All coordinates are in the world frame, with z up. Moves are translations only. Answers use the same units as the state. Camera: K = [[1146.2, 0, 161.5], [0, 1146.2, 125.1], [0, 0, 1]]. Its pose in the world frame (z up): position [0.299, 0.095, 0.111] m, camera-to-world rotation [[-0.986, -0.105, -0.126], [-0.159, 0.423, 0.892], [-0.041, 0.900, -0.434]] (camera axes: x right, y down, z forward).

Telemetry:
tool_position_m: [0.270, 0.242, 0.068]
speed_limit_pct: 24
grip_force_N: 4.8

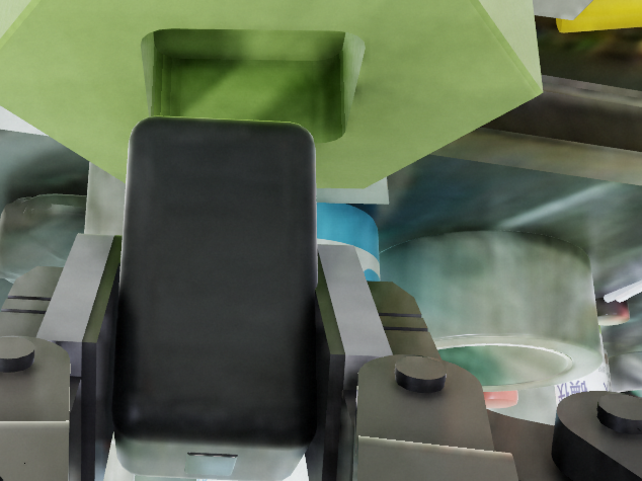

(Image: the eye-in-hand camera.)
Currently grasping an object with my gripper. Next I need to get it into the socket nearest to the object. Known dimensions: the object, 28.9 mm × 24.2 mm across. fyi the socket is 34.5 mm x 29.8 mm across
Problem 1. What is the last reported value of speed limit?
24%
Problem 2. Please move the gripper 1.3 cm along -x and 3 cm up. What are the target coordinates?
[0.257, 0.242, 0.098]
